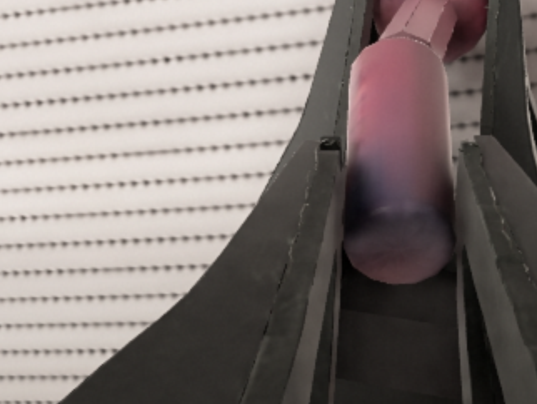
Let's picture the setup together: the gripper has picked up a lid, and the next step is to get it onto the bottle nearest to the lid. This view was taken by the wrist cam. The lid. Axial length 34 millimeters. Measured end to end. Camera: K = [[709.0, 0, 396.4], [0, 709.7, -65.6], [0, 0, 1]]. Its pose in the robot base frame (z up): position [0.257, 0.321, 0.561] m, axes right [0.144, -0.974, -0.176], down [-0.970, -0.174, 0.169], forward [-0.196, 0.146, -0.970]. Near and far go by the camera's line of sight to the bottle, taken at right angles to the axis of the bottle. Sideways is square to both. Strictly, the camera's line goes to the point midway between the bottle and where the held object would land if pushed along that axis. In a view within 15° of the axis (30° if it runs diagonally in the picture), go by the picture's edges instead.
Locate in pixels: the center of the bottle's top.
[404, 65]
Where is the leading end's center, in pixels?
[398, 75]
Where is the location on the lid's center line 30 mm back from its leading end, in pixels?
[399, 225]
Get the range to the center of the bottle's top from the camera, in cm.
12.5 cm
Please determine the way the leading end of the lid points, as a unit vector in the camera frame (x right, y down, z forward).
[0.00, -0.47, 0.88]
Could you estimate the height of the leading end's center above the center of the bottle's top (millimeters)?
5.3 mm
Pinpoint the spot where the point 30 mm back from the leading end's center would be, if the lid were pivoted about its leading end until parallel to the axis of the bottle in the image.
[356, 162]
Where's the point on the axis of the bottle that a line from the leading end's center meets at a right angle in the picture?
[398, 77]
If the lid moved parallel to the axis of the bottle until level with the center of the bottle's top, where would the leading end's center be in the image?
[403, 64]
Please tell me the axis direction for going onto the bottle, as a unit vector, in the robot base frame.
[0.00, 0.00, -1.00]
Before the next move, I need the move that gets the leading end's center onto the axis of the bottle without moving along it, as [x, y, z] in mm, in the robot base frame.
[-0.3, -0.2, 0.0]
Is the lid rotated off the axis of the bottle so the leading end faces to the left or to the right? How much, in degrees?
Left, 16 degrees
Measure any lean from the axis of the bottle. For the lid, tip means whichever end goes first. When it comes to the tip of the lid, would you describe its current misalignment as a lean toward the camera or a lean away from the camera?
Toward
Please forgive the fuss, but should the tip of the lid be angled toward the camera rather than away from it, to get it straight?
No
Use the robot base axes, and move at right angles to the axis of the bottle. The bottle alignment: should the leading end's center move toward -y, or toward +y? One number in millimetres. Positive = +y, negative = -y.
-0.2
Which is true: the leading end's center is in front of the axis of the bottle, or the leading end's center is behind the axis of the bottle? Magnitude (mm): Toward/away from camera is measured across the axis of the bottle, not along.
In front, 0.2 mm
